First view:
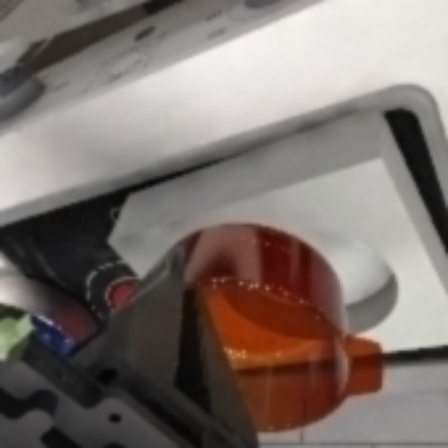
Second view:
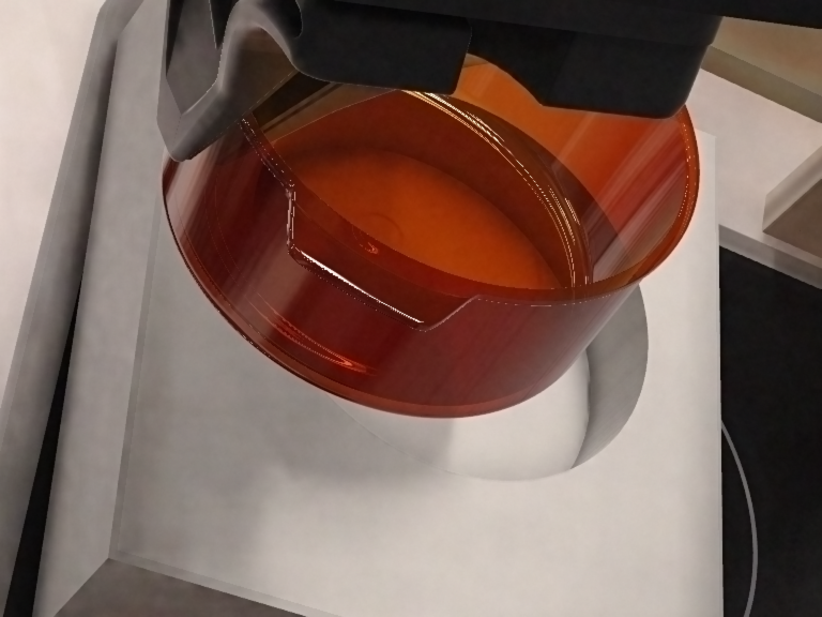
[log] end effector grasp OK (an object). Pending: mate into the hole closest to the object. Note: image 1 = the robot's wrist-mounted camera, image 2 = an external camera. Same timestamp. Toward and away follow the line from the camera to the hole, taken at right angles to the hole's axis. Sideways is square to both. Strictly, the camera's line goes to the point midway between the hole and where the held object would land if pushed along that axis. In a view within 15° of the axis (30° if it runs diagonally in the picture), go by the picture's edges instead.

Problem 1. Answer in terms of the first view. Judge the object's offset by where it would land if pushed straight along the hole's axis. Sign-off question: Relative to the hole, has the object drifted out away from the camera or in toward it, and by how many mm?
In toward the camera, 15.1 mm
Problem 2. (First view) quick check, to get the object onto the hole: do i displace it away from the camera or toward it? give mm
away from the camera, 15.1 mm
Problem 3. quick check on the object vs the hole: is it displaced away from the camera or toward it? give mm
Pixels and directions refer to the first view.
toward the camera, 15.1 mm
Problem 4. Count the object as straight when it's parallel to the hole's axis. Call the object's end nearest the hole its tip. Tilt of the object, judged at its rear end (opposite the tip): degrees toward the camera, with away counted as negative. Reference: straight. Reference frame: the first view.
8°
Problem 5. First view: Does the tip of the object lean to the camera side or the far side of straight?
It leans to the far side, by 8°.
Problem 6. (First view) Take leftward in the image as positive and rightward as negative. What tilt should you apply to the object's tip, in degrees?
-2°
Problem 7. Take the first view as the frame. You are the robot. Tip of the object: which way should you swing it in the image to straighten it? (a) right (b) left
a
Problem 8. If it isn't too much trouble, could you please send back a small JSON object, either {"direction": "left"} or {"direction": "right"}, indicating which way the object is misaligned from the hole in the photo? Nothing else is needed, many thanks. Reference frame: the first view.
{"direction": "left"}
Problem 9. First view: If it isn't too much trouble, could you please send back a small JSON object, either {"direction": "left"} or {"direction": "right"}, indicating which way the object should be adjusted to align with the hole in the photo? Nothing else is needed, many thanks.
{"direction": "right"}
